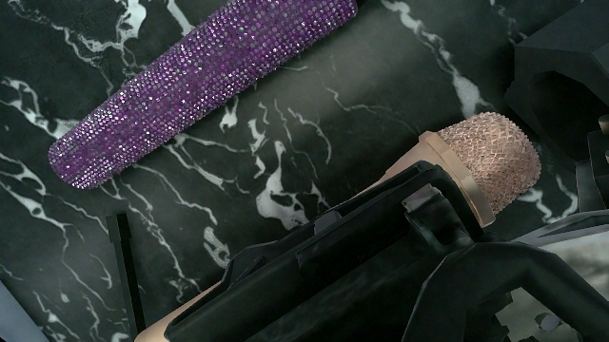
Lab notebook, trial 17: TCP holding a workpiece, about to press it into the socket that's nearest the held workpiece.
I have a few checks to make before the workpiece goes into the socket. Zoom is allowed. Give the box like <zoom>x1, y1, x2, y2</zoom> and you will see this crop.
<zoom>389, 30, 609, 250</zoom>
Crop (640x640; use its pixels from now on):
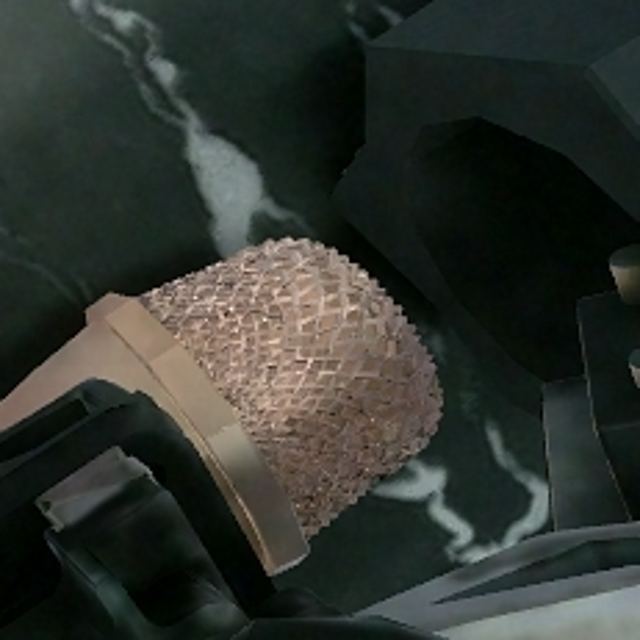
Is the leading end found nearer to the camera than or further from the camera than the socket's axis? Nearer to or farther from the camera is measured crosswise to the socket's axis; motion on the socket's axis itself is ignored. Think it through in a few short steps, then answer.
Leading end at (376, 321), socket at (537, 273)
Gap along the axis ≈ 17.4 mm
Pushed straight in, it lands at (484, 258)
Its miss has a component of 30.8 px further from the camera
Scale that way ≈ 3.36 px/mm
Offset = 30.8 / 3.36 = 9.2 mm
Answer: Further
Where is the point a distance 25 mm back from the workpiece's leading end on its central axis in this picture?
(229, 407)
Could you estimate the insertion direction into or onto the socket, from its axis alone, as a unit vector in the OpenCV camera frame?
[0.82, -0.54, -0.20]
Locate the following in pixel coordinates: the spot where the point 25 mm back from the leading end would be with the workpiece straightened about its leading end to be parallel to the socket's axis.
(229, 407)
